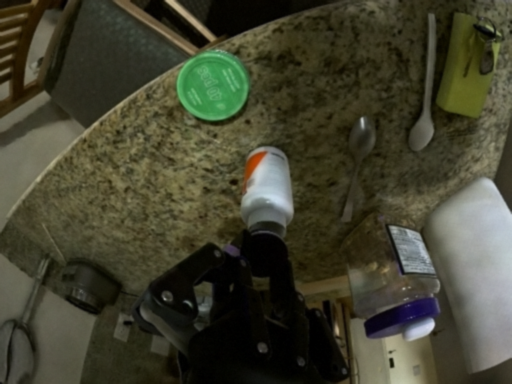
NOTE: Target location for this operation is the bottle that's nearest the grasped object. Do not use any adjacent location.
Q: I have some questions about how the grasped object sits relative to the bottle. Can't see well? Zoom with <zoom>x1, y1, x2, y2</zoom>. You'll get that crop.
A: <zoom>210, 180, 310, 280</zoom>
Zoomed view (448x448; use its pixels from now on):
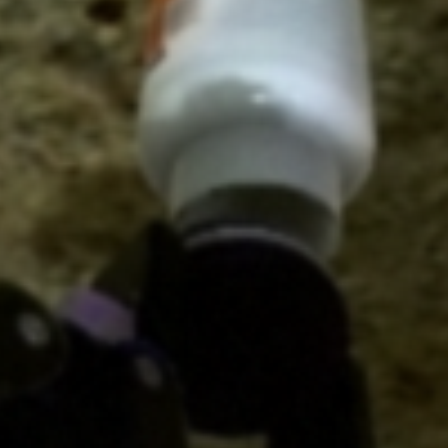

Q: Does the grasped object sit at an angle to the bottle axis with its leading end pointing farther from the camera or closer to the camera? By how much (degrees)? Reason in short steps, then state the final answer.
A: If it were straight, the grasped object would be seen about 58° from end-on
It's seen about 29° from end-on
Its back end leans 58 - 29 = 29° closer to the camera, so its leading end points farther from the camera
Answer: 29 degrees farther

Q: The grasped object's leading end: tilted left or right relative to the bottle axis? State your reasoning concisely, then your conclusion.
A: Leading end at [231, 311]
10 mm back along its center line: [238, 338]
If it were straight, that would be at [230, 357]
The difference has a component of 7.7 px right
At about 5.56 px/mm, that's 7.7 / 5.56 = 1.4 mm
Its back end leans asin(1.4 / 10) = 8° that way, so its leading end points left
Answer: left
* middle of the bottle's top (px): [255, 236]
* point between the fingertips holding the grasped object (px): [228, 319]
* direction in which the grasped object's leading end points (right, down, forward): [-0.10, -0.25, 0.96]
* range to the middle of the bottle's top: 20.8 cm
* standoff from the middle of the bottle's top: 17.7 mm
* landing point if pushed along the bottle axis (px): [233, 236]
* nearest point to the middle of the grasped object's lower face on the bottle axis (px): [255, 312]
